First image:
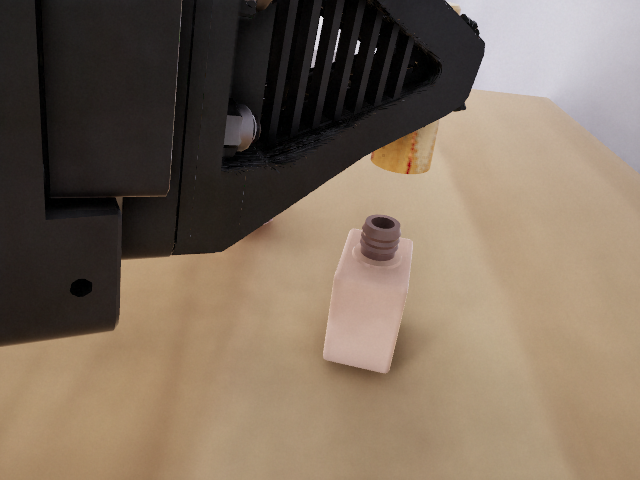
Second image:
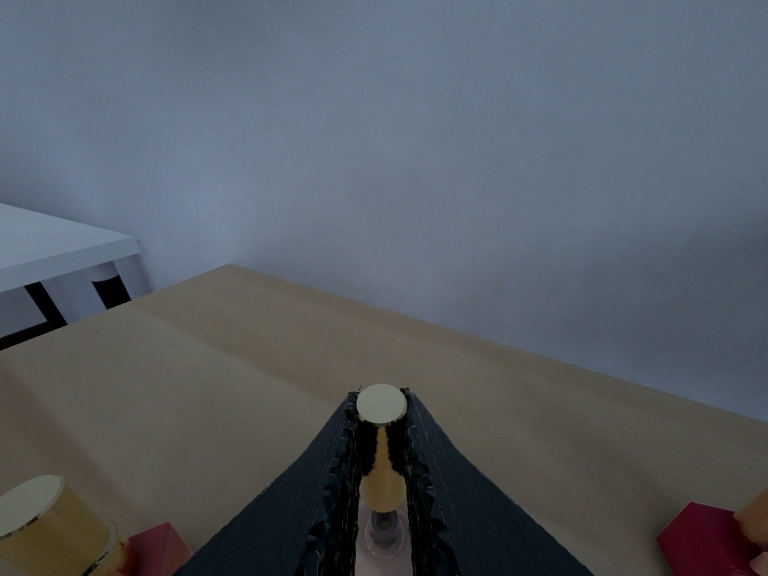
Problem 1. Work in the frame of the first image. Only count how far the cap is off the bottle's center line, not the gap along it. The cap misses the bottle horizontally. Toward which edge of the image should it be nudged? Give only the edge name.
left
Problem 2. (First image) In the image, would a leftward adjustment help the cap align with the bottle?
Yes
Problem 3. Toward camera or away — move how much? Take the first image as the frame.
1.4 mm toward the camera.
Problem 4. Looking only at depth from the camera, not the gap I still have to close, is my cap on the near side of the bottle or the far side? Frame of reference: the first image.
It's on the far side.
